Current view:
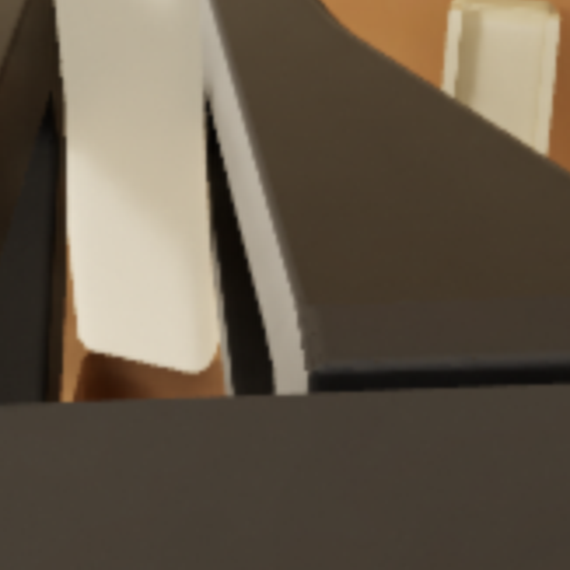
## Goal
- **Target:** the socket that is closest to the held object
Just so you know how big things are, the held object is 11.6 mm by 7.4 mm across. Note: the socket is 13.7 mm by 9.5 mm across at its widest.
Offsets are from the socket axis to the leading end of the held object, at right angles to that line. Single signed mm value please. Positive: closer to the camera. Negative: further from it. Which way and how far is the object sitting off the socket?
3.4
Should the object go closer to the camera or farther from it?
Farther
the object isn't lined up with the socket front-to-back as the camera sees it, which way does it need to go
back, away from the camera
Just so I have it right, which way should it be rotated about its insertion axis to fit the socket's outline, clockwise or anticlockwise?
Anticlockwise
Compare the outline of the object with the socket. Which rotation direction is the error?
Clockwise
